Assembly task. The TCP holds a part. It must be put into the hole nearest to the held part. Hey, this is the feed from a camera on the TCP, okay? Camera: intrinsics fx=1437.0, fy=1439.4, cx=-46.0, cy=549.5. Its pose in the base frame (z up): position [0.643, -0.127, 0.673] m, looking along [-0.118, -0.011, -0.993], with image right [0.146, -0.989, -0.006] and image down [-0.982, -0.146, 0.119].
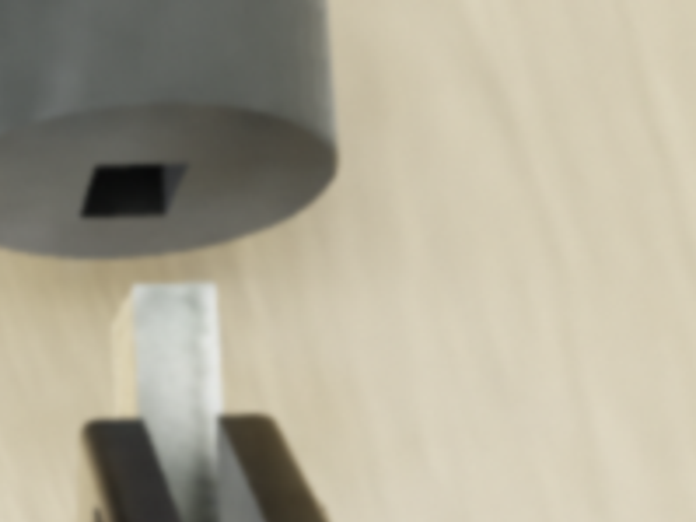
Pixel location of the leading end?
(161, 301)

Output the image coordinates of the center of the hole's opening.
(131, 191)

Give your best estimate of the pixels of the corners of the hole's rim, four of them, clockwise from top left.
(95, 164), (189, 163), (164, 216), (79, 217)

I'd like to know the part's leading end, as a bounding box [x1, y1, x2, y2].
[111, 279, 215, 321]

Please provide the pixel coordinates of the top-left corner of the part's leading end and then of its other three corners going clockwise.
(132, 280), (215, 279), (187, 320), (111, 321)

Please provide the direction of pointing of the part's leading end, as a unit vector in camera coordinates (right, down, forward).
[-0.02, -0.99, 0.15]

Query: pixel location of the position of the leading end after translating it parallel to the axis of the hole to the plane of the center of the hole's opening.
(154, 165)

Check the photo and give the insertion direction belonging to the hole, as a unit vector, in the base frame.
[0.95, 0.17, -0.26]

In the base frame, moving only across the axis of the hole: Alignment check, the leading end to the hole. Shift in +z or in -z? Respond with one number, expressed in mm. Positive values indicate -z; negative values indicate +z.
8.0

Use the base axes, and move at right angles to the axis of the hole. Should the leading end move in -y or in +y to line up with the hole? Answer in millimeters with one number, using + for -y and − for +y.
-1.5

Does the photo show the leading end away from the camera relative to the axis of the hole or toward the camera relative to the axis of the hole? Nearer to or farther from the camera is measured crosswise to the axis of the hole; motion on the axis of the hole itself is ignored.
Toward

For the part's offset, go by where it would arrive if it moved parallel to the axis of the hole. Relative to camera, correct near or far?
Far

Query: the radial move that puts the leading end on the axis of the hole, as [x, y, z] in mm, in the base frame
[-2.4, 1.5, -8.0]

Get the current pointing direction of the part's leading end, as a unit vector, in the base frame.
[0.95, 0.17, -0.26]

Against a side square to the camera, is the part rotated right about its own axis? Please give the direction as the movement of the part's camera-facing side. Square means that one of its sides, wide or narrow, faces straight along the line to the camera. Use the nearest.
Yes
